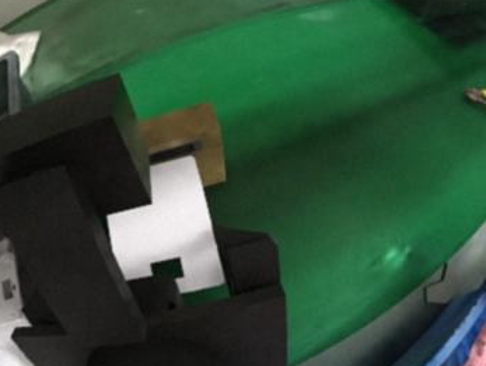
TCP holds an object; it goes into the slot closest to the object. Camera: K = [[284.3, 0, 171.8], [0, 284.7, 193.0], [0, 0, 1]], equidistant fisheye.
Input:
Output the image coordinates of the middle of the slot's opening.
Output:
[147, 160]
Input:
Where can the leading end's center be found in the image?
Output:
[147, 169]
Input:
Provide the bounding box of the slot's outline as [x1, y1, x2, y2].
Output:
[100, 142, 194, 176]
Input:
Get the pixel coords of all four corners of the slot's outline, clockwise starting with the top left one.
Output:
[100, 169], [192, 142], [194, 150], [106, 176]
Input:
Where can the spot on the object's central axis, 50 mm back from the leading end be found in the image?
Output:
[161, 239]
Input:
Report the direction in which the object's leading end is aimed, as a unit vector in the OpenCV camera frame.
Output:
[-0.20, -0.93, 0.30]
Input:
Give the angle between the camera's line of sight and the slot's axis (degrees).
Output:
58 degrees
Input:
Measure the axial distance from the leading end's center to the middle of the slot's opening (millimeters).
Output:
7.9 mm
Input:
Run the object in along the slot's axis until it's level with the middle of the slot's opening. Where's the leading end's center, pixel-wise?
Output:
[146, 159]
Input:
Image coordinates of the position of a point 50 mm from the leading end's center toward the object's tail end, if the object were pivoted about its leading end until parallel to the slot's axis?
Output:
[160, 237]
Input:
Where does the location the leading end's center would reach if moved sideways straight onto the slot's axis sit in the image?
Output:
[148, 169]
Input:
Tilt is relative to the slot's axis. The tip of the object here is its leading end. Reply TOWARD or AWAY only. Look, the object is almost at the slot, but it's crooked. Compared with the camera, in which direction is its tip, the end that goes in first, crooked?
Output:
TOWARD
